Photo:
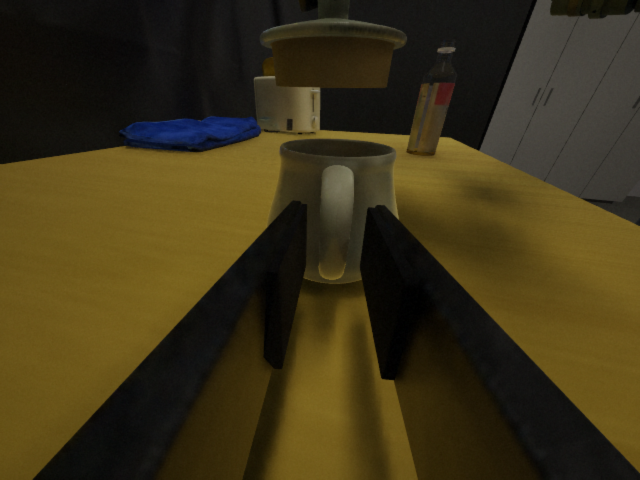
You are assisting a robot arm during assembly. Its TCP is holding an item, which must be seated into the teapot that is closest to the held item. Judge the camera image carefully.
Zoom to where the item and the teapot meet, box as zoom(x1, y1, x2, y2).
zoom(170, 0, 430, 260)
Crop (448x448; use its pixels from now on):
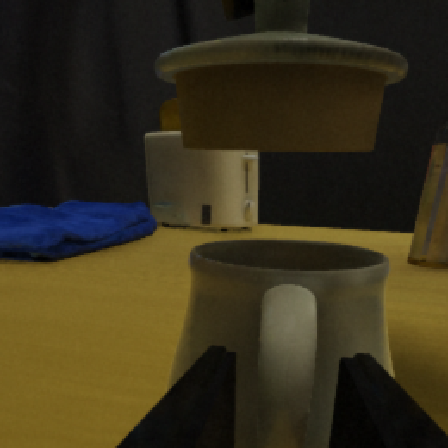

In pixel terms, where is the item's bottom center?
(277, 149)

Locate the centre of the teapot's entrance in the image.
(288, 251)

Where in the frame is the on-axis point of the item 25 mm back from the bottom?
(281, 23)

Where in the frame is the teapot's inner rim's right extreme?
(381, 255)

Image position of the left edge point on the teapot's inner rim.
(197, 247)

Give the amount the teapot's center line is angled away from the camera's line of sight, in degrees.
82°

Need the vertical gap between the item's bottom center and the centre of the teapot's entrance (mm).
26.5 mm

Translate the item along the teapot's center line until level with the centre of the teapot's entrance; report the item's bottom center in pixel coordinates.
(272, 251)

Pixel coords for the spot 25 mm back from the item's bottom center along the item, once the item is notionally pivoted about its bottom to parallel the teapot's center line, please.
(283, 26)

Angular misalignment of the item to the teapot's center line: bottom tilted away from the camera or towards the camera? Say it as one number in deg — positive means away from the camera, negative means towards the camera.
4

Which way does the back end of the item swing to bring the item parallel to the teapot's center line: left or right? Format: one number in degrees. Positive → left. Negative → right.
-1

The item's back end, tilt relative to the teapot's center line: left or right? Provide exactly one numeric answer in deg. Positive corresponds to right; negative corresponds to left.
-1
